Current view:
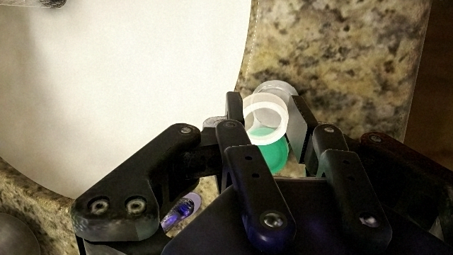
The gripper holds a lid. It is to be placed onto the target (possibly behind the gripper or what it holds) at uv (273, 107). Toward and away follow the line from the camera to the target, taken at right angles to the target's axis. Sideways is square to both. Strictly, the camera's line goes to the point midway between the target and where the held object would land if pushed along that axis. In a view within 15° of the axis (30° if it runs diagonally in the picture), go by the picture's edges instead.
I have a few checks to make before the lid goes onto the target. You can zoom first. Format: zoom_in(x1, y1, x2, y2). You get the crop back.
zoom_in(220, 60, 320, 160)
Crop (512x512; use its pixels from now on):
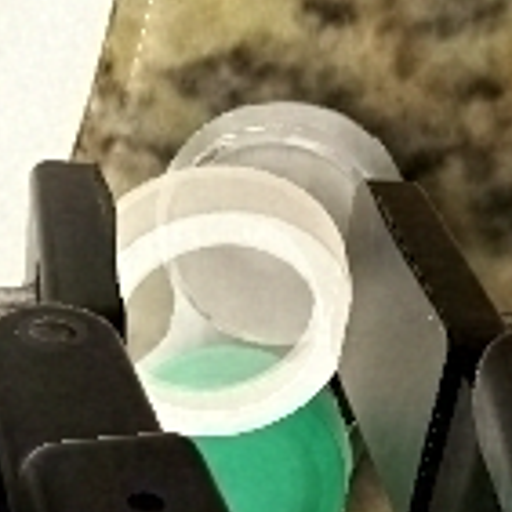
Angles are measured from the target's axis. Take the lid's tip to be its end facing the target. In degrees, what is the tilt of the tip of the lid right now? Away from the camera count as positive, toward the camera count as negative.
-5°
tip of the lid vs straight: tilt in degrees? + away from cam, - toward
-5°
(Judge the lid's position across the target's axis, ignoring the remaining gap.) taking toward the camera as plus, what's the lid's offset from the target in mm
-3.1 mm
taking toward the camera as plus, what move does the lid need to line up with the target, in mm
+3.1 mm
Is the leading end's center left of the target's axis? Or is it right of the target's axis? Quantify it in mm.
Left, 4.5 mm
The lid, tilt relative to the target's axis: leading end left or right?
Left
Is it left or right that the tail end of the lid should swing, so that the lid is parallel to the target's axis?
Left
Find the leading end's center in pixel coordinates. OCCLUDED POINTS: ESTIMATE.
[208, 287]
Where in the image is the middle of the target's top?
[273, 242]
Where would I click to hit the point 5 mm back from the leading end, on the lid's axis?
[213, 311]
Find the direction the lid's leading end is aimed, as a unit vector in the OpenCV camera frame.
[-0.03, -0.57, 0.82]
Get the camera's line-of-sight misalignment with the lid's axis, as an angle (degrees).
33 deg
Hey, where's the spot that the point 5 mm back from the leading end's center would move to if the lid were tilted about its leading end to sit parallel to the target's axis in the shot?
[200, 303]
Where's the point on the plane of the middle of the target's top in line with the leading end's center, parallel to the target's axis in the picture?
[229, 248]
